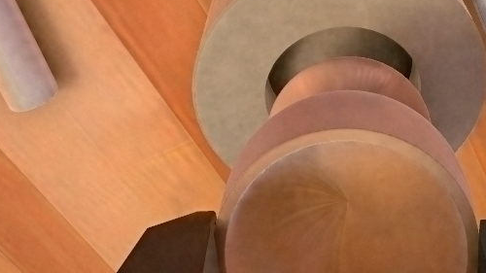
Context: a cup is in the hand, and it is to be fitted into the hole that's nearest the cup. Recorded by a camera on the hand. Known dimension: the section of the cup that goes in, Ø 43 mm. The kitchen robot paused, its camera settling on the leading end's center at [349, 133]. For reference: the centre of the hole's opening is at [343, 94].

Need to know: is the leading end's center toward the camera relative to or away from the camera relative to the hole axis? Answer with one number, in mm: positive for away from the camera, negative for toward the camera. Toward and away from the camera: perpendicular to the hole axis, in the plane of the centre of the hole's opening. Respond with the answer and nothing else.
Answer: 3

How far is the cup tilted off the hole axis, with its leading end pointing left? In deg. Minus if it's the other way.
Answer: -3.0

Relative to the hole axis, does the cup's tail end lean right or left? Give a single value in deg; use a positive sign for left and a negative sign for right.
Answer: 3.0

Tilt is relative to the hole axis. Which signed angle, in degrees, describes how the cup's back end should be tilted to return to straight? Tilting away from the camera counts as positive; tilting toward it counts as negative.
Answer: +18.1°

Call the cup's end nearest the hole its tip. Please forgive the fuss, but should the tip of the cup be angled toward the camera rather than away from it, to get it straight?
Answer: Yes

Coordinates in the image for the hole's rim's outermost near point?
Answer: [335, 27]

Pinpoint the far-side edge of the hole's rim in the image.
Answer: [350, 155]

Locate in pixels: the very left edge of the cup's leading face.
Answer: [269, 142]

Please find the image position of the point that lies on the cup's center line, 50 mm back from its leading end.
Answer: [347, 234]

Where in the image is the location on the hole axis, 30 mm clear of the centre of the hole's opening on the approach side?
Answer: [352, 168]

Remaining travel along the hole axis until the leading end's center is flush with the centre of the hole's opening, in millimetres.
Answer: 13 mm

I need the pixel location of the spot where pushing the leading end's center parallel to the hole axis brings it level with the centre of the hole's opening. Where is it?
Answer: [346, 104]
